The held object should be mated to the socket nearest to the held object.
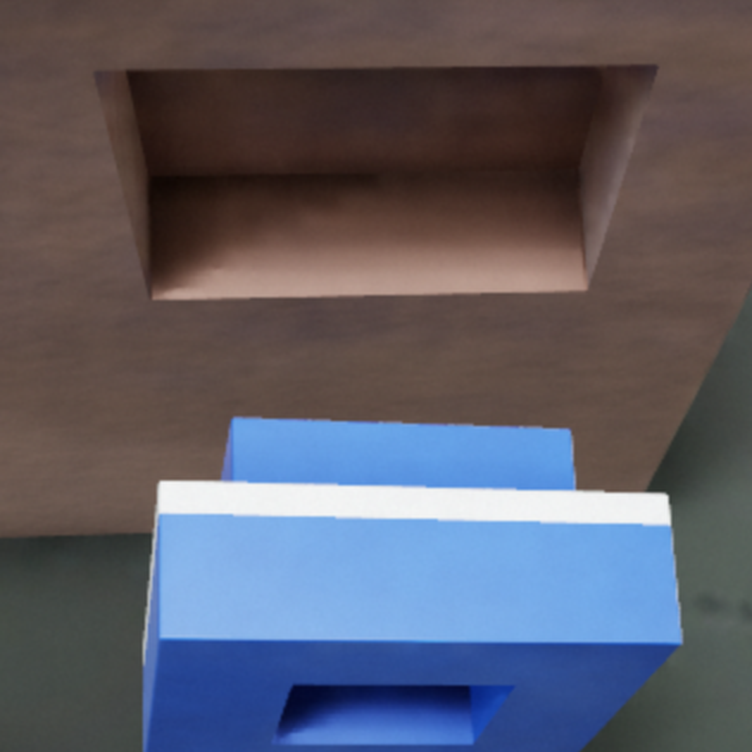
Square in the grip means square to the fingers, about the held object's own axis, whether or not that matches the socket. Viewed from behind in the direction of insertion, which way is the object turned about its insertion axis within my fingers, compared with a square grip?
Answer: Clockwise
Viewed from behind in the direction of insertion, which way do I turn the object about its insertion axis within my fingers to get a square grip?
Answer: Anticlockwise
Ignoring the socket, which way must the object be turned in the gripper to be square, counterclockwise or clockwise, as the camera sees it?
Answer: It must be turned counterclockwise in the gripper.
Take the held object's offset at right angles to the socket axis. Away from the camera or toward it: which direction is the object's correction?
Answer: Toward the camera.
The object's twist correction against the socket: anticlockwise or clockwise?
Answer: The twist correction is anticlockwise.
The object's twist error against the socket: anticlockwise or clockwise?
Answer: The twist error is clockwise.
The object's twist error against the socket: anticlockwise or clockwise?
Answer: The twist error is clockwise.
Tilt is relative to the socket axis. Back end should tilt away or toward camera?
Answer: away
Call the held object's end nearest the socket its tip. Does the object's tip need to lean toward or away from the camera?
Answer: It needs to lean toward the camera.
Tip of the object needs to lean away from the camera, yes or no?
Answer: No
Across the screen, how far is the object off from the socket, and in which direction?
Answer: 0.7 mm to the left
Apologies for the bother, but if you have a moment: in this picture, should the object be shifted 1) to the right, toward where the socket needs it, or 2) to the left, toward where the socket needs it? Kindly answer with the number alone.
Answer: 1
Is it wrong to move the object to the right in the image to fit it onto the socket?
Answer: No
